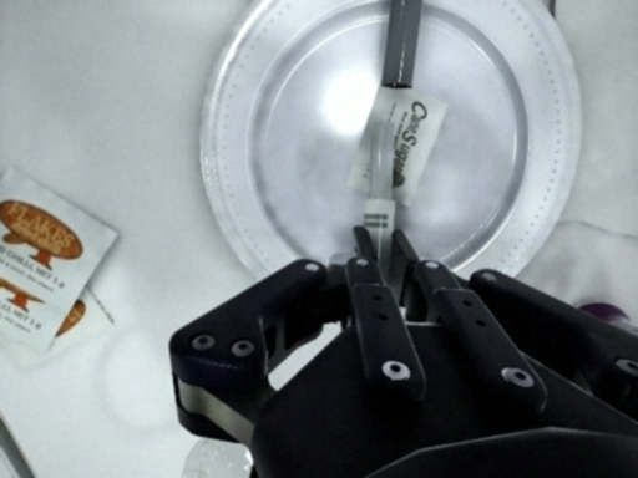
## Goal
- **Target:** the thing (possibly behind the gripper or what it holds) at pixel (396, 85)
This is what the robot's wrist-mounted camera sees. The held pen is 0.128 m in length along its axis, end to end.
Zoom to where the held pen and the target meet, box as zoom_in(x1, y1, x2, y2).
zoom_in(300, 40, 490, 230)
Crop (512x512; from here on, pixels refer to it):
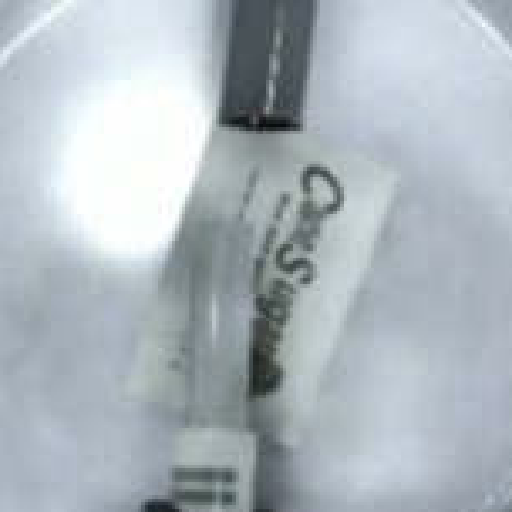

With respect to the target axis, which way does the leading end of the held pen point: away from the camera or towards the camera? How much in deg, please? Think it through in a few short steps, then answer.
If it were straight, the held pen would be seen about 87° from end-on
It's seen about 72° from end-on
Its rear end leans 87 - 72 = 15° towards the camera, so its leading end points away from the camera
Answer: away, 15°

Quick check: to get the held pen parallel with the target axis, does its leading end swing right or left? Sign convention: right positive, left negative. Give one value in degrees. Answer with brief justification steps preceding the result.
Leading end at (224, 228)
30 mm back along its center line: (215, 398)
If it were straight, that would be at (204, 397)
The difference has a component of 10.9 px right
At about 5.62 px/mm, that's 10.9 / 5.62 = 1.9 mm
Its rear end leans asin(1.9 / 30) = 4° that way, so its leading end points left
Answer: 4

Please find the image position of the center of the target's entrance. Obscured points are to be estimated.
(259, 124)

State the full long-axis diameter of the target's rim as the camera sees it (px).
82 px

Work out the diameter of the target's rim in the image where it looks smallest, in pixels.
13 px

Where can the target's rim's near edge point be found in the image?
(261, 117)

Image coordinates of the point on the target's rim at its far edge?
(258, 130)

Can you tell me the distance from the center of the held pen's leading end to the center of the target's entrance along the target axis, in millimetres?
17.7 mm

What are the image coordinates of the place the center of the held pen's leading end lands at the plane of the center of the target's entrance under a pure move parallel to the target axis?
(237, 119)
